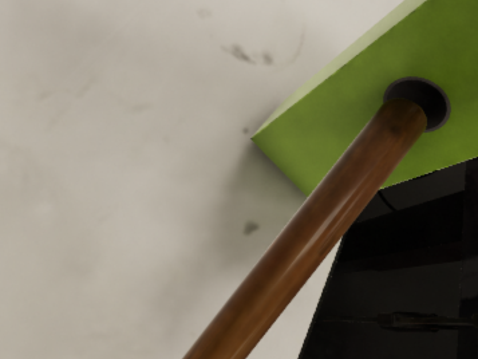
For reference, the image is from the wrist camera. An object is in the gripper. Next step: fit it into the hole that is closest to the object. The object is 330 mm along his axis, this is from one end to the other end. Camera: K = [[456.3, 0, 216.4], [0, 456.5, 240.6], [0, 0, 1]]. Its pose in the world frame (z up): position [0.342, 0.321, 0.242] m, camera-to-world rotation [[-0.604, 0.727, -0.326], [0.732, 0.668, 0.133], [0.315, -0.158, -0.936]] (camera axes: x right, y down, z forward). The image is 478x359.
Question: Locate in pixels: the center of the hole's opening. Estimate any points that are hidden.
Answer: [415, 105]
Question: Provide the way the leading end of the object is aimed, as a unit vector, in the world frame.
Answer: [-1.00, 0.01, 0.06]
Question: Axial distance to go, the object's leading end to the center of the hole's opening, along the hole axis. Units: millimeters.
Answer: 5.1 mm
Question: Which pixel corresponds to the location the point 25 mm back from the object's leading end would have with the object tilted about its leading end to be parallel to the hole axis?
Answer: [368, 165]
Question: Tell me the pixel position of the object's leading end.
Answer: [405, 114]
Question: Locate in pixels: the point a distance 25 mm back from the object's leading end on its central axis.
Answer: [364, 166]
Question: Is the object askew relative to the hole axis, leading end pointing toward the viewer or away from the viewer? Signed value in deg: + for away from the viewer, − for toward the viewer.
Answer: -3
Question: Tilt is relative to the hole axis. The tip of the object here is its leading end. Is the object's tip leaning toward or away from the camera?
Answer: It's leaning toward the camera.
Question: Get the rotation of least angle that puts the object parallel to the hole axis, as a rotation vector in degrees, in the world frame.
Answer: [0, -4, 1]
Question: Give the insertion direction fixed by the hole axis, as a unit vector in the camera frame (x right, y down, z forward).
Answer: [0.60, -0.73, 0.33]
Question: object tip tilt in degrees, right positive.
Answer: 2
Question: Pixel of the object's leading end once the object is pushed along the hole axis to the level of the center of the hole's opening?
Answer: [413, 104]
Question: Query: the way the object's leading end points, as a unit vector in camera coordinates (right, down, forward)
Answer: [0.63, -0.73, 0.27]
